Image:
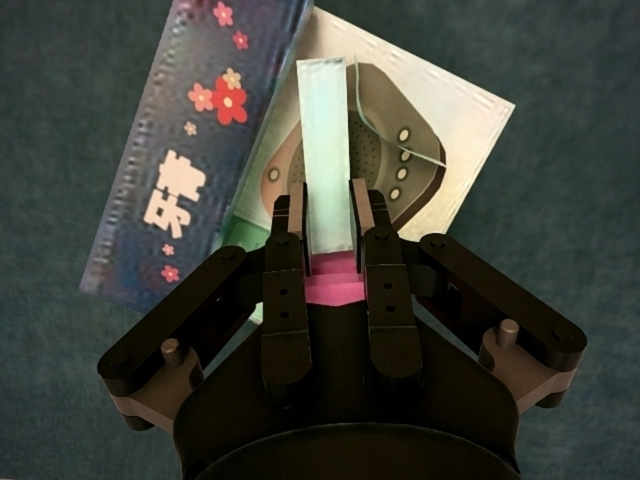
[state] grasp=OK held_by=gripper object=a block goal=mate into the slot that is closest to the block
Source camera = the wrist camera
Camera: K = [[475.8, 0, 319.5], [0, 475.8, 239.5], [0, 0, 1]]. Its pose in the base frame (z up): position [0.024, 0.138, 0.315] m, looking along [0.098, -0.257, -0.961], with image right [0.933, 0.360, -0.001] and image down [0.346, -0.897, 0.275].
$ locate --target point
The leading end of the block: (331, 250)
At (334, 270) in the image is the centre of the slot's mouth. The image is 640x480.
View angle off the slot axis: 70.3°
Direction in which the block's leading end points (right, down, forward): [0.07, 0.93, 0.37]
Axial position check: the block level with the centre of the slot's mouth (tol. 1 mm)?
No
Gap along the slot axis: 6.9 mm
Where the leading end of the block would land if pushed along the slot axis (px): (332, 264)
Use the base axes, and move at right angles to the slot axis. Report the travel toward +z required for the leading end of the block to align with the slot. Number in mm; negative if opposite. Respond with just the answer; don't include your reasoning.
7.2
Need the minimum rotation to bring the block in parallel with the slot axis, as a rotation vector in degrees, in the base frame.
[-5, -2, 0]
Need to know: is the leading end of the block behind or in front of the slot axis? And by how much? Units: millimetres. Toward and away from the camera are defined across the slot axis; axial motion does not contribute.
7.2 mm behind
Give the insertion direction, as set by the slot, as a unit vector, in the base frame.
[0.42, -0.91, 0.00]
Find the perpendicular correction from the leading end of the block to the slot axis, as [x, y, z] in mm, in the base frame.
[0.6, 0.3, 7.2]
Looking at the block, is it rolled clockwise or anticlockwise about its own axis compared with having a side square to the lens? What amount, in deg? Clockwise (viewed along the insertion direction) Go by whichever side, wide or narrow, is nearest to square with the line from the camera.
1.9° anticlockwise
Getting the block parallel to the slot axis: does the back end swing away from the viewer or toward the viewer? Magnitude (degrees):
5.8° away
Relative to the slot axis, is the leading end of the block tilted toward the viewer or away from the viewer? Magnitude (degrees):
5.8° away
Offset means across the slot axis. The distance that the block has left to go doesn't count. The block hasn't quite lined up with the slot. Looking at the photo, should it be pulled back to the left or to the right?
It should be pulled back to the right.
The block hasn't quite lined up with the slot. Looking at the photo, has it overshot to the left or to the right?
It has overshot to the left.
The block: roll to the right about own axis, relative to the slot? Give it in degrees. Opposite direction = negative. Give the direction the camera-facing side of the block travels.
0.5
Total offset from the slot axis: 7.2 mm
